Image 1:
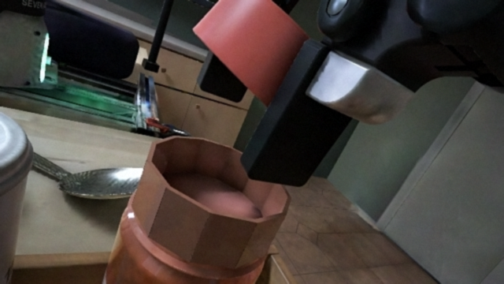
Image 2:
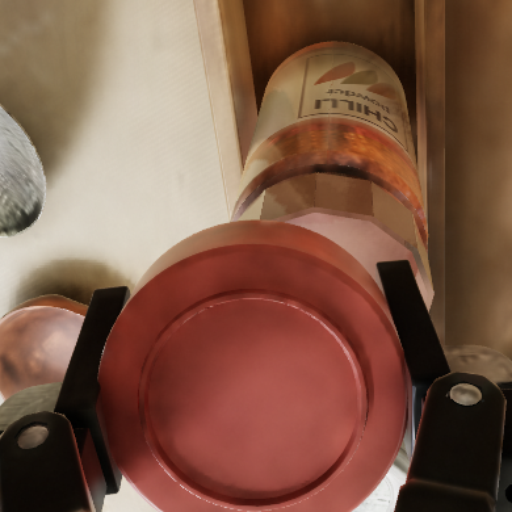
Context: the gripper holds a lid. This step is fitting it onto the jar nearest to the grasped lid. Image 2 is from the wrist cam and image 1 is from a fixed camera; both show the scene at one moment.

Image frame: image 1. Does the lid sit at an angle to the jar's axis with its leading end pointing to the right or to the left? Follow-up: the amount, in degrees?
21° left

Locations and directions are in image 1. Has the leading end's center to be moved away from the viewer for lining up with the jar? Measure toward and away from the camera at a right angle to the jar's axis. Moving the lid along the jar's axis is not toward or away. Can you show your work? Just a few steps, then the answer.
Image 1: leading end at (254, 91), jar at (223, 171)
Image 2: leading end at (257, 358), jar at (324, 299)
Let g be the gap along the axis, d the offset away from image 1's camera, and s the offset to the right in image 1
s ≈ -1.2 mm
In image 1 it looks 29.9 mm out along the axis: 0.91 g + 0.42 d = 29.9
In image 2 it looks -12.9 mm across the axis (right is positive): -0.91 d + 0.42 s = -12.9
Solving: g = 26.6 mm, d = 13.6 mm
Final answer: no

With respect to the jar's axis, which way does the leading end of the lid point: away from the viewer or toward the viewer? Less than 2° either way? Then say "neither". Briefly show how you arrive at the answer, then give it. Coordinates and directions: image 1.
If it were straight, the lid would be seen about 83° from end-on
It's seen about 89° from end-on
Its back end leans 89 - 83 = 6° away from the viewer, so its leading end points toward the viewer
Final answer: toward
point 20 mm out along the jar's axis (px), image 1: (247, 117)
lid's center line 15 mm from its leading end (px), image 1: (284, 59)
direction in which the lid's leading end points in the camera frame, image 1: [-0.70, 0.70, 0.16]
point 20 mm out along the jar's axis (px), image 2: (322, 357)
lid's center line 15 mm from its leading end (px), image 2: (254, 389)
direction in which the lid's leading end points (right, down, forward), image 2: [0.01, -0.14, 0.99]
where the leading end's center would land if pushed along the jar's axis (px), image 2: (269, 280)
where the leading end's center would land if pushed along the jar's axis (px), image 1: (226, 155)

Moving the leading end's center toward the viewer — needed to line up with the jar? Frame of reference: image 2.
no

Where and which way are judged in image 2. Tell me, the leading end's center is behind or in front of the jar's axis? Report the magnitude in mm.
3.8 mm in front
